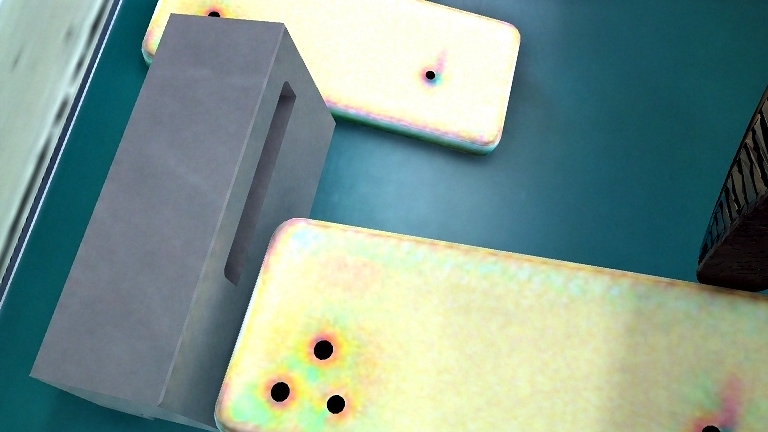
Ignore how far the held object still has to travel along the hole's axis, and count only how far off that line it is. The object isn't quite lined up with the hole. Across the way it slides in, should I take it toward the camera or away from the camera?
away
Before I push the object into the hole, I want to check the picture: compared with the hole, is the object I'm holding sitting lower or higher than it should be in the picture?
lower
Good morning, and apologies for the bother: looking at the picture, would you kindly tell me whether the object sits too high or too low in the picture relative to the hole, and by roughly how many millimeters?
Too low, by 31.8 mm
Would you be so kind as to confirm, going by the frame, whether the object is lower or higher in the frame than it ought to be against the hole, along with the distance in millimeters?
Lower, 31.8 mm
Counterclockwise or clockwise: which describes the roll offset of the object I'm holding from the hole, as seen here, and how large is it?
Clockwise, 2.2°.
